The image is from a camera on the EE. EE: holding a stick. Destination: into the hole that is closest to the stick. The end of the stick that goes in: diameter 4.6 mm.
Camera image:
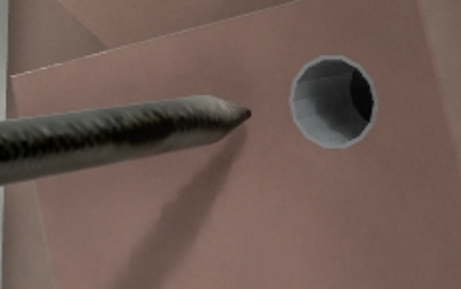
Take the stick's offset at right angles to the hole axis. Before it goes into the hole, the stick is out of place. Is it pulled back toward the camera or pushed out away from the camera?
Pushed out
